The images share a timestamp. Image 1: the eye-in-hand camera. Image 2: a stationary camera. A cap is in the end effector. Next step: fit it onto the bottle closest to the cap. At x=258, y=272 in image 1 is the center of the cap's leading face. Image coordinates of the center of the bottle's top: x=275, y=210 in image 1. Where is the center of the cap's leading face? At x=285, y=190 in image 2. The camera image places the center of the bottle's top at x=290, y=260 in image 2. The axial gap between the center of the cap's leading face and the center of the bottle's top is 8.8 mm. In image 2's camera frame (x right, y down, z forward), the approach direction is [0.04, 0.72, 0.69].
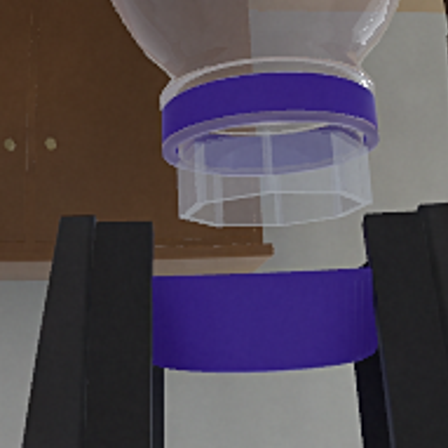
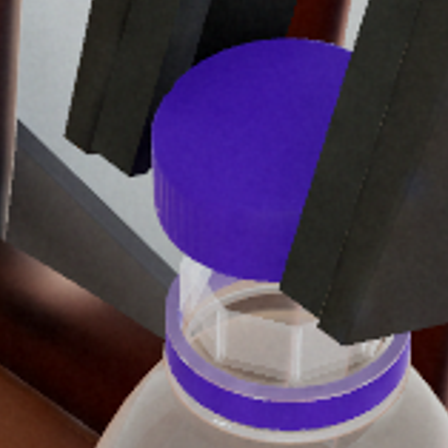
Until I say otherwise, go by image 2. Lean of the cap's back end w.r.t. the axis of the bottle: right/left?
Left

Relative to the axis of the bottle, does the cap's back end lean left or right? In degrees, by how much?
Left, 5.0°

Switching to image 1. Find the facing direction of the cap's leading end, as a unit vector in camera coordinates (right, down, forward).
[-0.03, -0.98, 0.20]

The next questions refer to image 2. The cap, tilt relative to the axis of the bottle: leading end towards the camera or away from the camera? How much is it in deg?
Away, 3.4°

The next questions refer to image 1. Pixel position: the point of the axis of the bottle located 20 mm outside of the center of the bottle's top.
x=284, y=353

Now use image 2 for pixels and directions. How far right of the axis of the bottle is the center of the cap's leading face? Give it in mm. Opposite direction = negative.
-1

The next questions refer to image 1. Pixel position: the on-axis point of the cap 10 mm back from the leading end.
x=261, y=345

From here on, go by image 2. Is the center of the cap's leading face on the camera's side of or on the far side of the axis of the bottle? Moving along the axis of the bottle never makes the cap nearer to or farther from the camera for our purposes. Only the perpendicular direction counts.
Far side

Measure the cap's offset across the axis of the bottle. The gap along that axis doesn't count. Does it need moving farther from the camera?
No.

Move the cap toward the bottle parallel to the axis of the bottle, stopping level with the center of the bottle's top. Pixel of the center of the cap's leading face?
x=283, y=243

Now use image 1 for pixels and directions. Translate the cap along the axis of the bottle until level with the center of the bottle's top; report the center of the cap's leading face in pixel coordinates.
x=254, y=209
